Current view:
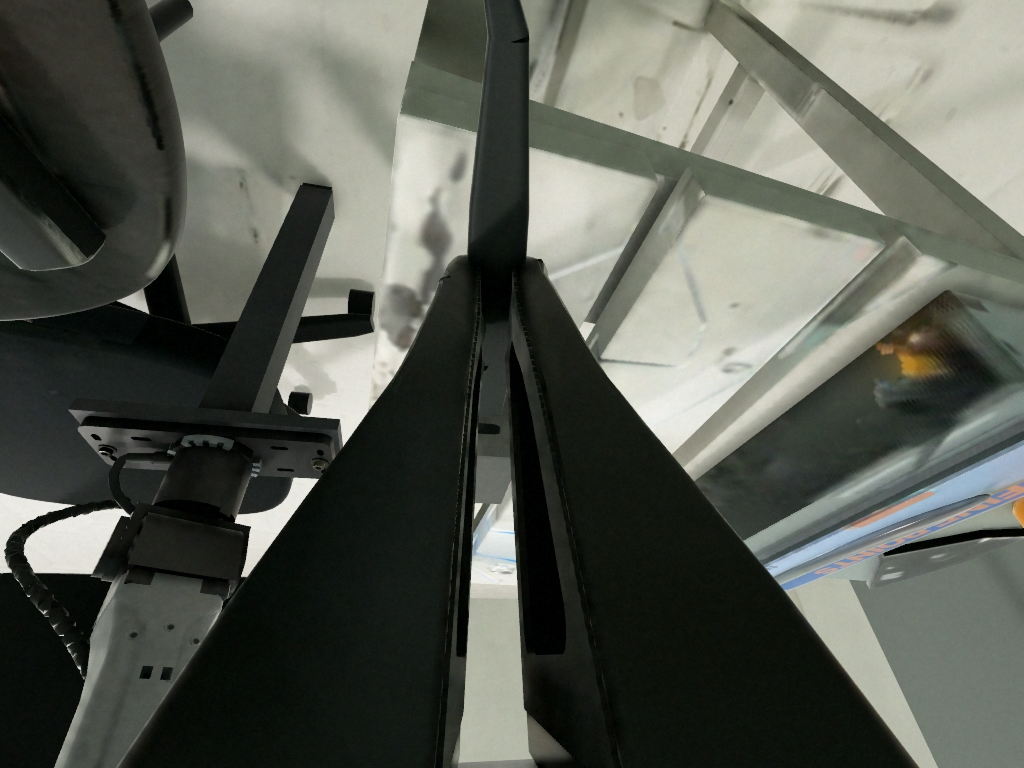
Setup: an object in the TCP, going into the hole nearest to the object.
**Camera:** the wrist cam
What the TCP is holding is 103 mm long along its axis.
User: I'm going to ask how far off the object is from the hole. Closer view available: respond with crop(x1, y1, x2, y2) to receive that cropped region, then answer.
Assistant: crop(430, 330, 560, 460)
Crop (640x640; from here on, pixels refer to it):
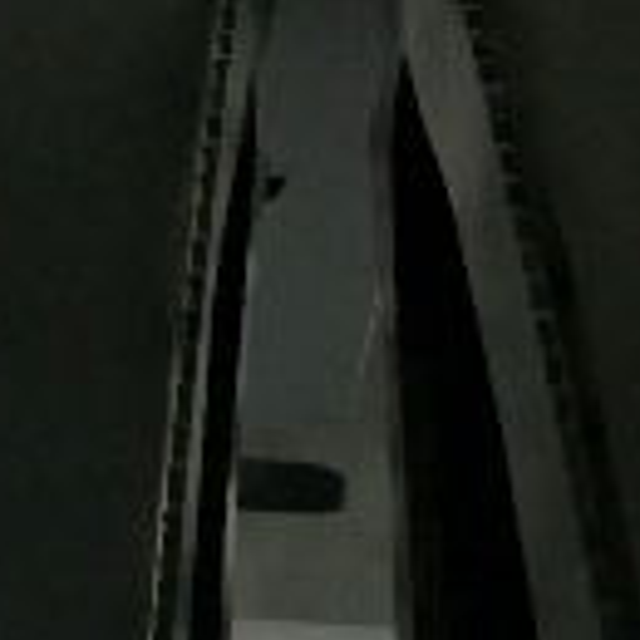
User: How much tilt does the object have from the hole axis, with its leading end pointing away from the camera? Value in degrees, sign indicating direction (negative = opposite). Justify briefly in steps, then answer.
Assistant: If it were straight, the object would be seen about 37° from end-on
It's seen about 27° from end-on
Its rear end leans 37 - 27 = 10° towards the camera, so its leading end points away from the camera
Final answer: 10
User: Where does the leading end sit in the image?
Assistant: (287, 411)
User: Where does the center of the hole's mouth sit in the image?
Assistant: (262, 485)
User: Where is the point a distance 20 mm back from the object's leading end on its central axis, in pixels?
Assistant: (295, 218)
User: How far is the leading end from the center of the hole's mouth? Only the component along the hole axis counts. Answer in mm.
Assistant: 7.4 mm
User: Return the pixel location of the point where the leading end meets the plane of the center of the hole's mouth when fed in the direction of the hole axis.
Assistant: (265, 487)
